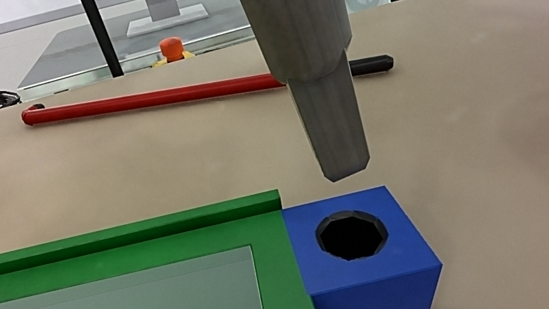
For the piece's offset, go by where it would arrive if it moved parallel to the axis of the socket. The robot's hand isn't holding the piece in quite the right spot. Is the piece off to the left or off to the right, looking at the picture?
It's off to the left.

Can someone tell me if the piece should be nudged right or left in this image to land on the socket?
It should be nudged right.

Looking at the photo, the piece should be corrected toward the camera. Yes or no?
No

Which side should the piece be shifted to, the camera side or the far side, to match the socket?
The far side, 4.8 mm.

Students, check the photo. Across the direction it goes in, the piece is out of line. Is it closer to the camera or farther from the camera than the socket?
Closer

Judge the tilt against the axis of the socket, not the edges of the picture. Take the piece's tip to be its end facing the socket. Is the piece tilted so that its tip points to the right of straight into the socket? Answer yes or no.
yes

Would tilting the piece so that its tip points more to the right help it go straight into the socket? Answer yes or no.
no

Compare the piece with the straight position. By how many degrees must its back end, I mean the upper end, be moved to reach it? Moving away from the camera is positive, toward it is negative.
+10°
